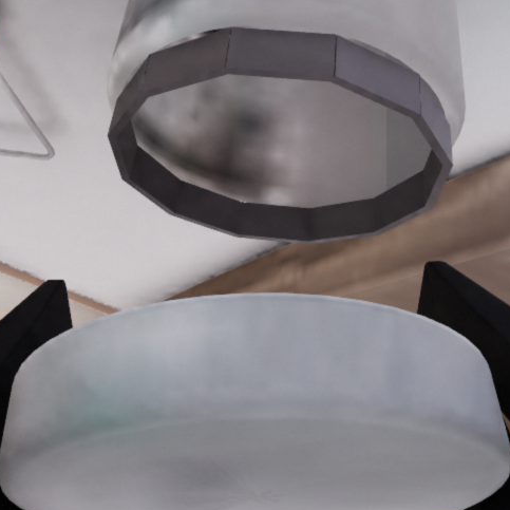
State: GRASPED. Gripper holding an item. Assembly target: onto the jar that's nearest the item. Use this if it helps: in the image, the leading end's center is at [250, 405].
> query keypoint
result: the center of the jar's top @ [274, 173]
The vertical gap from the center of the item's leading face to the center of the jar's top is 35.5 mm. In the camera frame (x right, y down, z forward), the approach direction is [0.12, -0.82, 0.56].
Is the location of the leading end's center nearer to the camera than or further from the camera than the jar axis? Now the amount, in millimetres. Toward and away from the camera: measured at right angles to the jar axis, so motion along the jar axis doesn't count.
0.7 mm nearer
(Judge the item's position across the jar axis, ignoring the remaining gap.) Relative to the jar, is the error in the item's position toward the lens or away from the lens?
Toward the lens
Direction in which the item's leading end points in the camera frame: [-0.02, -0.74, 0.68]
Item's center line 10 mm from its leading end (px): [254, 489]
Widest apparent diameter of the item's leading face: 476 px
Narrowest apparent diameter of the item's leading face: 179 px
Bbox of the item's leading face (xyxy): [13, 292, 489, 472]
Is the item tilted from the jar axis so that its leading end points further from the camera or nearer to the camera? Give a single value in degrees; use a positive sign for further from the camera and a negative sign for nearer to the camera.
8
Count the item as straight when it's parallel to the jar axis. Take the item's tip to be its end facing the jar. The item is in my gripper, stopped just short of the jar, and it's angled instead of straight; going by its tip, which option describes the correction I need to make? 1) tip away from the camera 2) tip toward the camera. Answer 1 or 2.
2
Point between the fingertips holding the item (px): [243, 300]
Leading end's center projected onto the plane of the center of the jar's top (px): [274, 170]
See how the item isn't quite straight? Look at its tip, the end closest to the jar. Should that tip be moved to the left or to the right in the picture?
Right
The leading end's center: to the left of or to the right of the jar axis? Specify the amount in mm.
0.1 mm left
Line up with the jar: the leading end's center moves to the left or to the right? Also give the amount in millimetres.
0.1 mm right
